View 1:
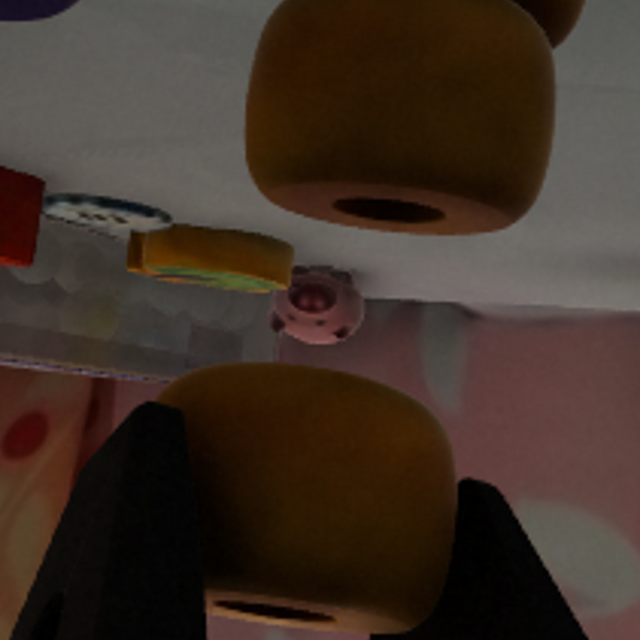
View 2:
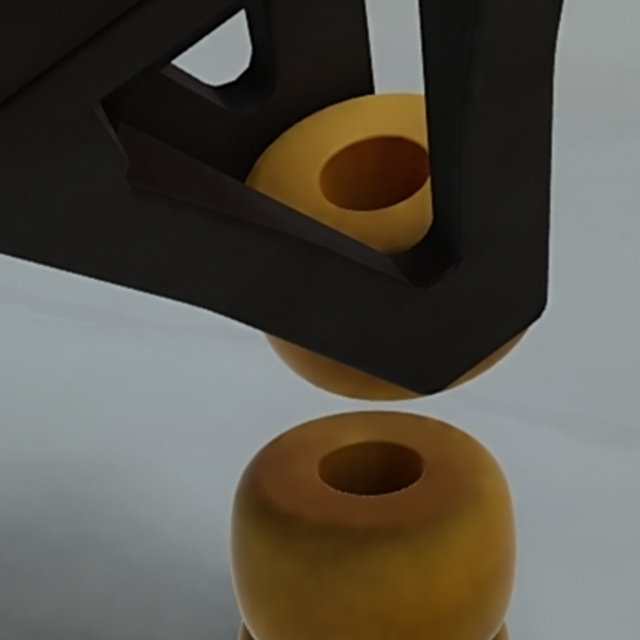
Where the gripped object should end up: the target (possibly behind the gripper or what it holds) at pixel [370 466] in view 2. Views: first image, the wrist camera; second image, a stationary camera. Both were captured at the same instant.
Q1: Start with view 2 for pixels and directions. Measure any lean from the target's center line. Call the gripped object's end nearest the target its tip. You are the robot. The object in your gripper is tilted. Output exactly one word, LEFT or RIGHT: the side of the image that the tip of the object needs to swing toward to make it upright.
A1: LEFT
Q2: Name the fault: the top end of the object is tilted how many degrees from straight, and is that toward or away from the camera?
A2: 13 degrees toward the camera
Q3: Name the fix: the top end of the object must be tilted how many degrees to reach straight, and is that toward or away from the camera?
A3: 13 degrees away from the camera
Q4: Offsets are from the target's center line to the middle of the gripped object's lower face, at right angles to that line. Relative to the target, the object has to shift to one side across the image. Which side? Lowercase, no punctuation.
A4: left
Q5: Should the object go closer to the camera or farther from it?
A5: Farther
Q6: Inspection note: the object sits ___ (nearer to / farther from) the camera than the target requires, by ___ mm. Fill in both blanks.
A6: Nearer to, 4 mm
